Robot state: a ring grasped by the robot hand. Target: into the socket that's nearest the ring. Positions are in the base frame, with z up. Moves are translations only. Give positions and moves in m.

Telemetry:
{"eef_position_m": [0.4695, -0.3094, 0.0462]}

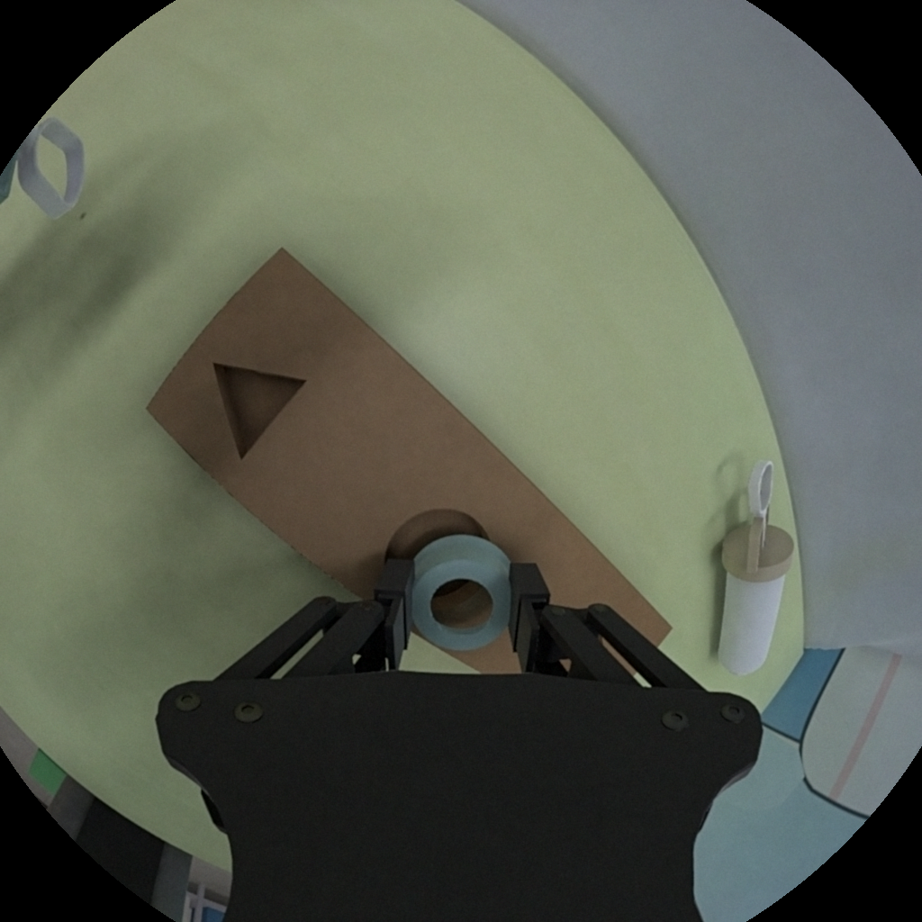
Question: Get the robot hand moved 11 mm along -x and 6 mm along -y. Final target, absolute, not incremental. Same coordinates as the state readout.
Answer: [0.4585, -0.3154, 0.0462]
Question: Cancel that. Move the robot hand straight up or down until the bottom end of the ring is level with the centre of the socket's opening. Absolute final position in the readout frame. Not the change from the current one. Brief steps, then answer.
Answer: Now at [0.4695, -0.3094, 0.0462]
Move by [0.0000, 0.0000, -0.0064]
x: 0.4695 + 0.0000 = 0.4695
y: -0.3094 + 0.0000 = -0.3094
z: 0.0462 - 0.0064 = 0.0398
=> [0.4695, -0.3094, 0.0398]
